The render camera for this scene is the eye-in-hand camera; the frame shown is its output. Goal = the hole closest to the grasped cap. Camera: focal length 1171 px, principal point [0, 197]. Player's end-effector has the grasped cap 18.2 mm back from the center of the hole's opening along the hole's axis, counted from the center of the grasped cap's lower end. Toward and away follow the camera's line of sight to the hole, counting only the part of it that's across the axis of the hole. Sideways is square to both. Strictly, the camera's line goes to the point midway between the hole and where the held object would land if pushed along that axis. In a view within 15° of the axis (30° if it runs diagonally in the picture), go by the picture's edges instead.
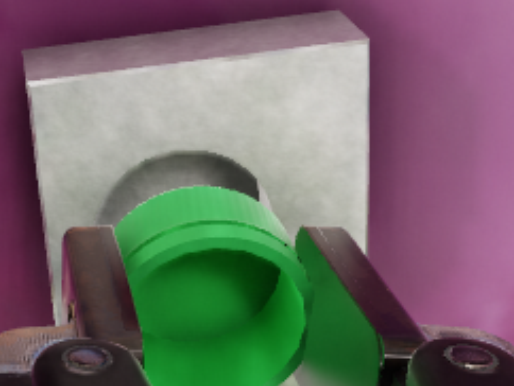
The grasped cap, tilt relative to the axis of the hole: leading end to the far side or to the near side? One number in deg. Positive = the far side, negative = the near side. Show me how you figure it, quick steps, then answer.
Leading end at [192, 264]
10 mm back along its center line: [203, 301]
If it were straight, that would be at [204, 296]
The difference has a component of 4.2 px to the far side
At about 6.01 px/mm, that's 4.2 / 6.01 = 0.7 mm
Its rear end leans asin(0.7 / 10) = 4° that way, so its leading end points to the near side
Answer: -4

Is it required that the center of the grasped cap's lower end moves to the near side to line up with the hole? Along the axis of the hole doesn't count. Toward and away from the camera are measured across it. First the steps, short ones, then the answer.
Leading end at [192, 264], hole at [182, 233]
Gap along the axis ≈ 18.2 mm
Pushed straight in, it lands at [173, 212]
Its miss has a component of 22.6 px to the near side
Scale that way ≈ 5.36 px/mm
Offset = 22.6 / 5.36 = 4.2 mm
Answer: No
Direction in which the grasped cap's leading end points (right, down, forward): [-0.01, -0.49, 0.87]
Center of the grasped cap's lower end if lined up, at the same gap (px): [202, 286]
